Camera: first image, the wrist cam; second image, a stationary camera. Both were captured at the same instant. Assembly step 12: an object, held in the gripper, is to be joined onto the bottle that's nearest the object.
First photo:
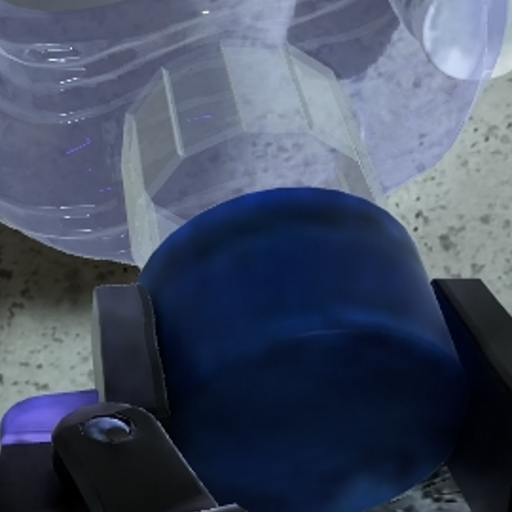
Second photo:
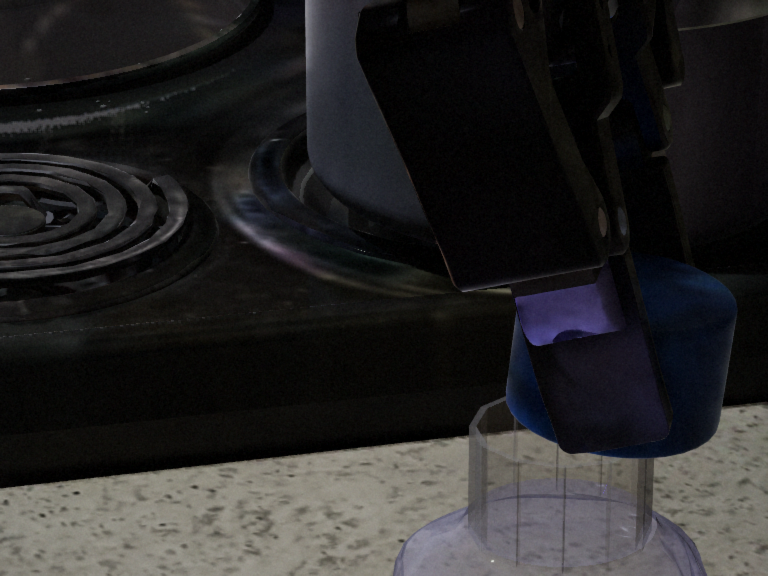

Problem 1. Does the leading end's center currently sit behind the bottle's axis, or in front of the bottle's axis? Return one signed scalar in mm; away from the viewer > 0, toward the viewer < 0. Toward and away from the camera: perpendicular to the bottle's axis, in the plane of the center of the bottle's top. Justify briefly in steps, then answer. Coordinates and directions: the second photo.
The second photo: leading end at (611, 413), bottle at (561, 427)
The first photo: leading end at (273, 292), bottle at (257, 231)
Let g be the gap along the axis, d the offset away from the second photo's camera, and s the offset to the right in the second photo
s ≈ 9.5 mm
In the second photo it looks 2.9 mm out along the axis: 0.9 g + 0.43 d = 2.9
In the first photo it looks 0.1 mm across the axis (right is positive): 0.99 d - 0.13 s = 0.1
Solving: g = 2.6 mm, d = 1.3 mm
=> 1.3
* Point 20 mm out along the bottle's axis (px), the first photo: (282, 325)
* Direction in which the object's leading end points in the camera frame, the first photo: [-0.08, -0.73, 0.68]
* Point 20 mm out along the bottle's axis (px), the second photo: (564, 333)
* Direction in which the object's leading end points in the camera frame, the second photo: [-0.10, 0.92, 0.39]
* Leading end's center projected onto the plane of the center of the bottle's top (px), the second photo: (610, 425)
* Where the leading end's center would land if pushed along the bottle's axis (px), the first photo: (271, 280)
